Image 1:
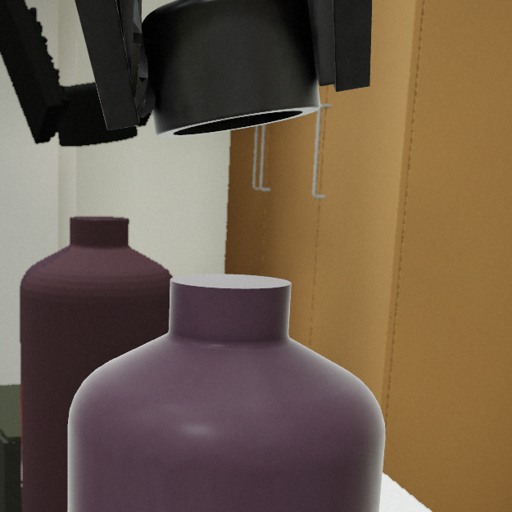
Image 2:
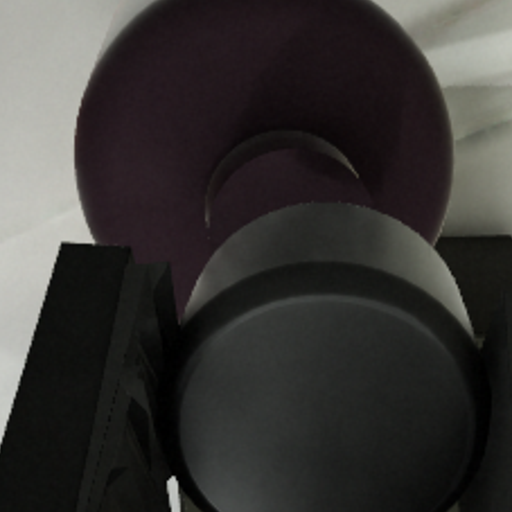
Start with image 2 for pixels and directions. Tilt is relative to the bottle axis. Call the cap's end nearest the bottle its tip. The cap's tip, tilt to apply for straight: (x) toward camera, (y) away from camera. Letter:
x

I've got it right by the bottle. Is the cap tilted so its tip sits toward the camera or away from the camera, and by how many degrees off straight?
Tip away from the camera, 6°

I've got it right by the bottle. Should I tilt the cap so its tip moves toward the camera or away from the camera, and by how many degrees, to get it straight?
Tip toward the camera, 6°

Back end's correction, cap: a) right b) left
a

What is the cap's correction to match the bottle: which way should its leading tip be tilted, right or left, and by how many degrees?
Left, 9 degrees

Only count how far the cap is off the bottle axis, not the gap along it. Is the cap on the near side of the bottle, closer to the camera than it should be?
No

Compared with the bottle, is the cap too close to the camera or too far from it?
Too far
